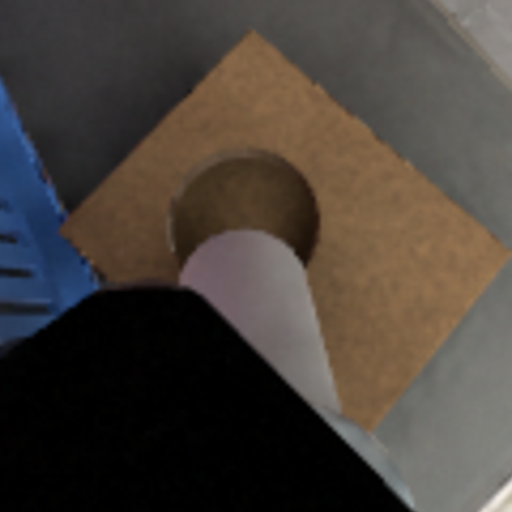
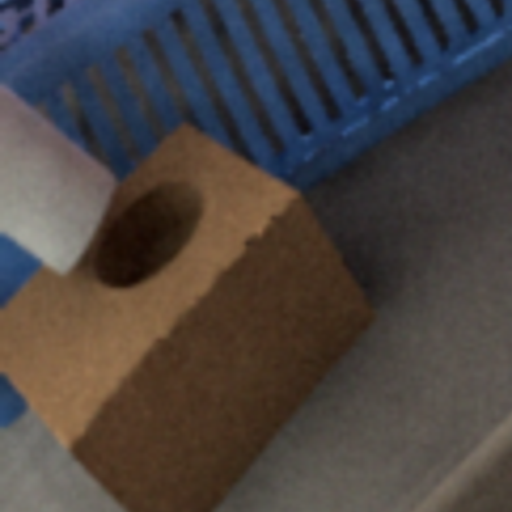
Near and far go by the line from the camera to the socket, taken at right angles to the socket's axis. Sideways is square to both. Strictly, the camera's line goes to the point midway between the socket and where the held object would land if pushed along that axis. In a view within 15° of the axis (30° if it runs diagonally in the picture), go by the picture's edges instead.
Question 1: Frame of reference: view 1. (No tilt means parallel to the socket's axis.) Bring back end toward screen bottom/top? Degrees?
Toward screen top, 24°

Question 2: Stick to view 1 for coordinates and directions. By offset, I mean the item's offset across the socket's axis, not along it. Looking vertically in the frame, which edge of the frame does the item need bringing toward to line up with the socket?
The top edge

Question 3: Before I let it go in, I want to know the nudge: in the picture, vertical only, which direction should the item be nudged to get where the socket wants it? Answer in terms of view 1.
Up
